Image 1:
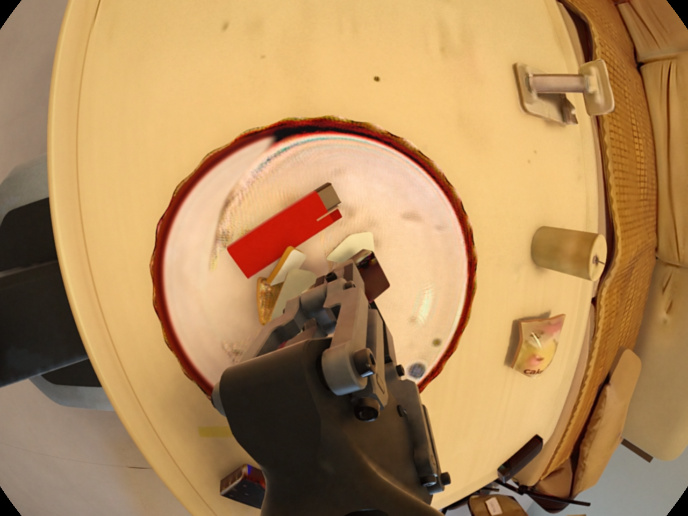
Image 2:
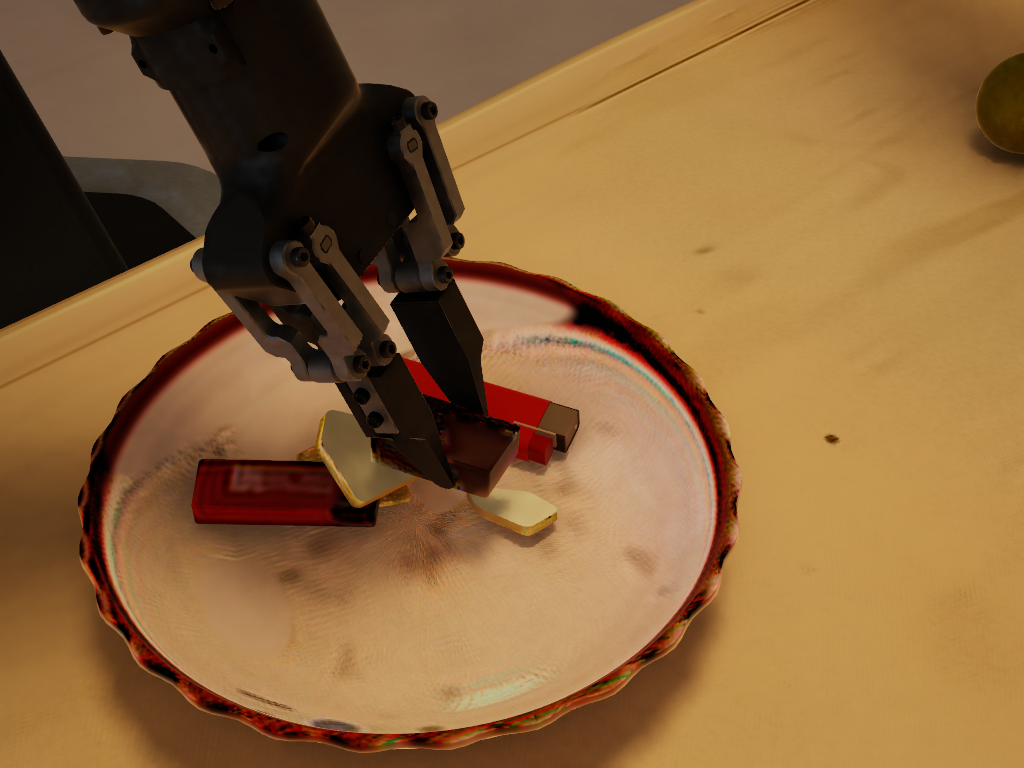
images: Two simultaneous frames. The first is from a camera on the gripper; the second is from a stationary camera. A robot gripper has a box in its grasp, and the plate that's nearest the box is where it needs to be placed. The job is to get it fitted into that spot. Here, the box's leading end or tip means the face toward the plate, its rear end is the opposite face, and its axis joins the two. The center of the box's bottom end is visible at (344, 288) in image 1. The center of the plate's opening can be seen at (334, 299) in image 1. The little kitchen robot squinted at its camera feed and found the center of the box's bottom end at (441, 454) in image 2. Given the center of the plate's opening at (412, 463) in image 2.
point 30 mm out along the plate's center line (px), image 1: (347, 317)
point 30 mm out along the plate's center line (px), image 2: (407, 400)
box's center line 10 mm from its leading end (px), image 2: (442, 434)
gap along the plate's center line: 3.9 mm
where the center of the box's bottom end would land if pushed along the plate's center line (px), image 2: (441, 462)
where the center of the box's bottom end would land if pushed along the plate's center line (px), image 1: (343, 286)
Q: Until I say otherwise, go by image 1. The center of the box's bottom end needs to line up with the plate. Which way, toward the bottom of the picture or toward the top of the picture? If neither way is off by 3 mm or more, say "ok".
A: down
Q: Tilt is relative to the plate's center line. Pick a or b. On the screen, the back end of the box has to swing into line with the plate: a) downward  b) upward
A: a
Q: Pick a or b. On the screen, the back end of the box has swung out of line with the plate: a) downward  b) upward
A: b
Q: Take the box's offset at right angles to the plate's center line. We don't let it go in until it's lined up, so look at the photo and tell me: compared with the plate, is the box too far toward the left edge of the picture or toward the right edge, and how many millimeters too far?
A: Toward the right edge, 5.6 mm
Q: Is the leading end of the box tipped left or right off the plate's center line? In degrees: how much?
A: left, 3°
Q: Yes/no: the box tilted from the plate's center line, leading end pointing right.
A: no
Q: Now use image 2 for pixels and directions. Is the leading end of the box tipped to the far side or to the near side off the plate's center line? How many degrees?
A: far side, 2°
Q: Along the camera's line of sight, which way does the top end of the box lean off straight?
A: Toward the camera
